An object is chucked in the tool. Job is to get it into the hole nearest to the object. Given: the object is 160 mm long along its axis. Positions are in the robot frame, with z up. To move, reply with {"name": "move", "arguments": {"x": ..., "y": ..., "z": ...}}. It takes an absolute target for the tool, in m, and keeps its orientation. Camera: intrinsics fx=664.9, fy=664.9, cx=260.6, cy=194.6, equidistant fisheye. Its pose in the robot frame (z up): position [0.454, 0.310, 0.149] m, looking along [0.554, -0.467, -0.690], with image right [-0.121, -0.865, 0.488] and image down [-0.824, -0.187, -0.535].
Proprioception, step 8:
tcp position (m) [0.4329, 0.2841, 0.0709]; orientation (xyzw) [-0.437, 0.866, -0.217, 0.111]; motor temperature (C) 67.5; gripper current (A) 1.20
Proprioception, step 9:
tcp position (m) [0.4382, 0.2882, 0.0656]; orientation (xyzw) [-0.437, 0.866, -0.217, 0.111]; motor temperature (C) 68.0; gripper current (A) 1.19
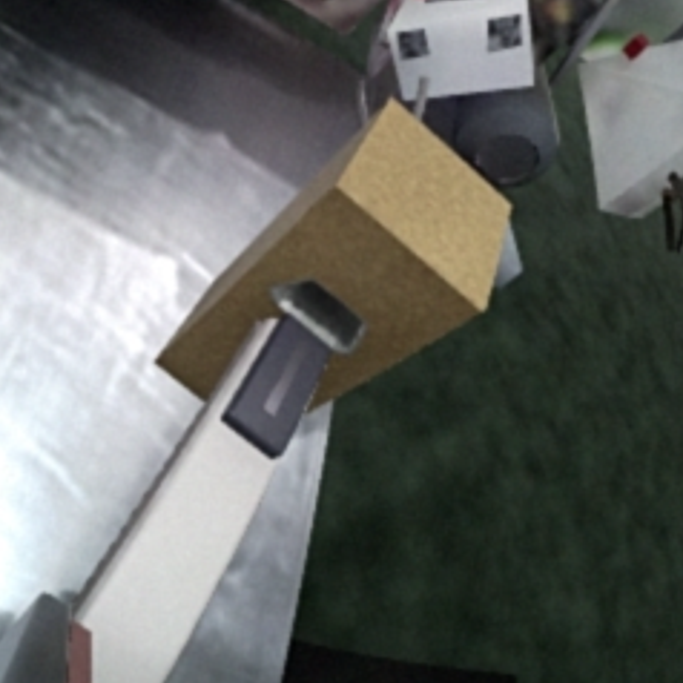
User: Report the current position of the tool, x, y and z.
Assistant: [0.4382, 0.2882, 0.0656]

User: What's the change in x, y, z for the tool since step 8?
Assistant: [0.0053, 0.0041, -0.0053]

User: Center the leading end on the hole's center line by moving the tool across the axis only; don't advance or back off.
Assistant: {"name": "move", "arguments": {"x": 0.4381, "y": 0.2881, "z": 0.0709}}
